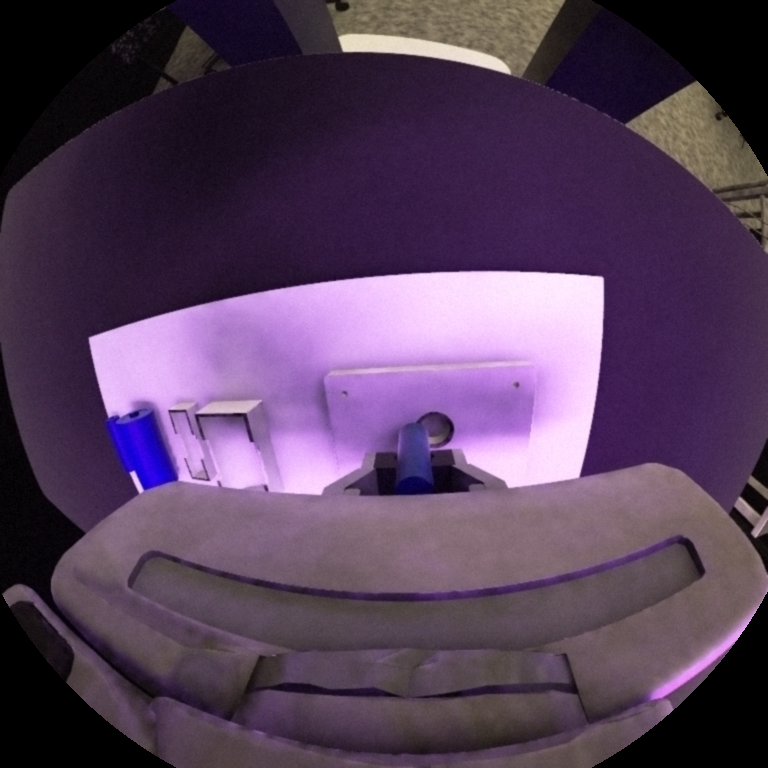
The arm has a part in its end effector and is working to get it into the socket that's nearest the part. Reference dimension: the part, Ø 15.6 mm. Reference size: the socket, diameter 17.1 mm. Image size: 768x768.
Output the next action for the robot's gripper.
Move the part 11 mm right and 1 mm towards the camera. Then slide it straight in.

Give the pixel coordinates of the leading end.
(413, 435)

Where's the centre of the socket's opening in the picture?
(433, 430)

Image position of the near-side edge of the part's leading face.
(412, 422)

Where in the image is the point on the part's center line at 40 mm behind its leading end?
(414, 479)

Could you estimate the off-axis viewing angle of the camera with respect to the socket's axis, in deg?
27 degrees

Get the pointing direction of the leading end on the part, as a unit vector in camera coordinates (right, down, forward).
[0.08, -0.31, 0.95]

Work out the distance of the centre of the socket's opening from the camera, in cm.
16.2 cm

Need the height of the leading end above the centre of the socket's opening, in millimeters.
0 mm

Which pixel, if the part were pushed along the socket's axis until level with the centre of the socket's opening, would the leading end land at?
(413, 434)

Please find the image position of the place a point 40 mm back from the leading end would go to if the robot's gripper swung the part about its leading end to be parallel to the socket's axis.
(414, 479)

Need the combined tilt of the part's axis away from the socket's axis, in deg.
0 degrees
